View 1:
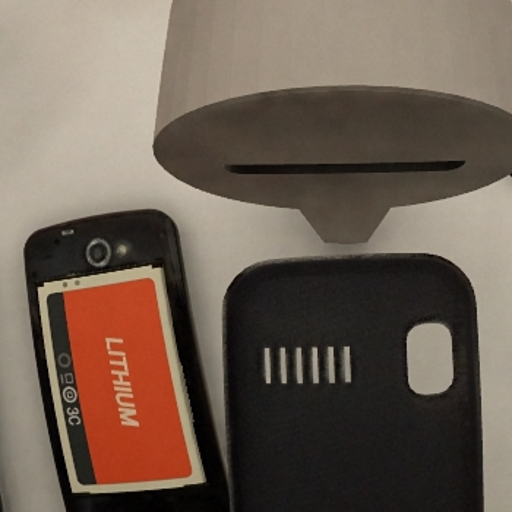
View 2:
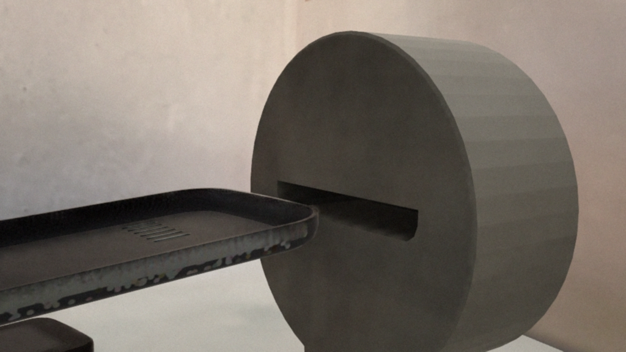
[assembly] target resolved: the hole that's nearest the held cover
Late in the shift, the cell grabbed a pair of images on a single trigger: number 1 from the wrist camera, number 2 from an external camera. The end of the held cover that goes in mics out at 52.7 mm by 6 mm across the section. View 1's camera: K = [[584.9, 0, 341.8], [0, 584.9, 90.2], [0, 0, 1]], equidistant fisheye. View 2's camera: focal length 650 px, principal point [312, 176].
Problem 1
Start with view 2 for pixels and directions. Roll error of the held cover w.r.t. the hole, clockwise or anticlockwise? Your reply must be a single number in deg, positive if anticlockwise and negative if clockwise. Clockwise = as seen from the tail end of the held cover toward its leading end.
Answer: 1

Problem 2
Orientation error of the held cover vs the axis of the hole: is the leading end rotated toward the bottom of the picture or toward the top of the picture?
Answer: Up

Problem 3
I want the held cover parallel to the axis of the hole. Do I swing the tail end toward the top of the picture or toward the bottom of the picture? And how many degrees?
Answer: Up, 5°

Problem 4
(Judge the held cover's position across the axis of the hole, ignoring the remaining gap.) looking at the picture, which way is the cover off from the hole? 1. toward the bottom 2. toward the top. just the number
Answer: 2

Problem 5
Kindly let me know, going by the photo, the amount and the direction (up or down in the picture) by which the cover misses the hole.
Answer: Up, 2.1 mm

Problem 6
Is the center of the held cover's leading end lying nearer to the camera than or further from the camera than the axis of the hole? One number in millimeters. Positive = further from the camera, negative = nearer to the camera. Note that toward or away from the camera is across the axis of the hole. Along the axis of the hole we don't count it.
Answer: -0.8

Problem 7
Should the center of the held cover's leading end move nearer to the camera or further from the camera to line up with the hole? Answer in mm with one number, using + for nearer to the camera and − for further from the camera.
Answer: -0.8

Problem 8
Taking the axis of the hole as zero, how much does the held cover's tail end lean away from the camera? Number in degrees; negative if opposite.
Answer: 0
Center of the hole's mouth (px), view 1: [344, 168]
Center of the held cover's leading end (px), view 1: [347, 255]
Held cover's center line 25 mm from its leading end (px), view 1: [351, 371]
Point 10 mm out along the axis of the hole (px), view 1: [344, 212]
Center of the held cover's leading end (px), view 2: [269, 206]
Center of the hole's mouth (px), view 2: [337, 208]
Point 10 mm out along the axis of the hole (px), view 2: [304, 212]
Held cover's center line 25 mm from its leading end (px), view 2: [166, 228]
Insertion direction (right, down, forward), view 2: [0.81, -0.06, 0.59]
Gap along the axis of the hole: 19.9 mm
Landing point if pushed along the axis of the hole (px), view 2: [338, 199]
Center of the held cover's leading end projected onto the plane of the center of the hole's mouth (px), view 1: [345, 165]

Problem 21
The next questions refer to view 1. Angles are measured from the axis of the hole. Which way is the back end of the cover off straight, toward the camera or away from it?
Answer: Away from the camera, by 5°.
